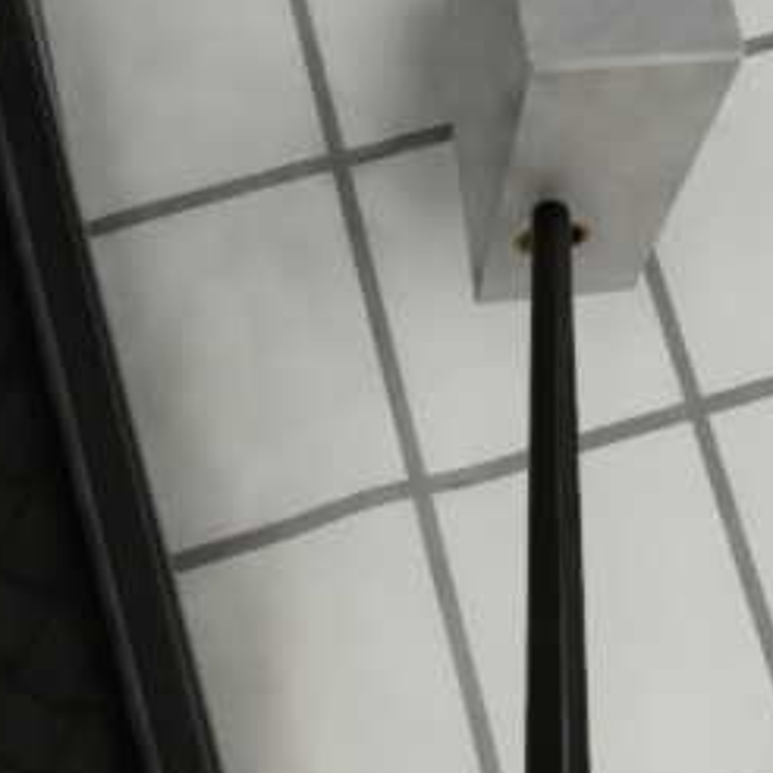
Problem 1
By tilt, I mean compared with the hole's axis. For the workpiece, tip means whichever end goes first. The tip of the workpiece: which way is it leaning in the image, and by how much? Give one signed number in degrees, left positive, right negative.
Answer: -8°
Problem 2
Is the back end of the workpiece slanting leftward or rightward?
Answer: It slants leftward.
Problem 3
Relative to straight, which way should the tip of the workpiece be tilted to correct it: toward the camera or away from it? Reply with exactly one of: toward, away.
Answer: toward
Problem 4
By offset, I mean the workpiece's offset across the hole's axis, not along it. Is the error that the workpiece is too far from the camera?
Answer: No
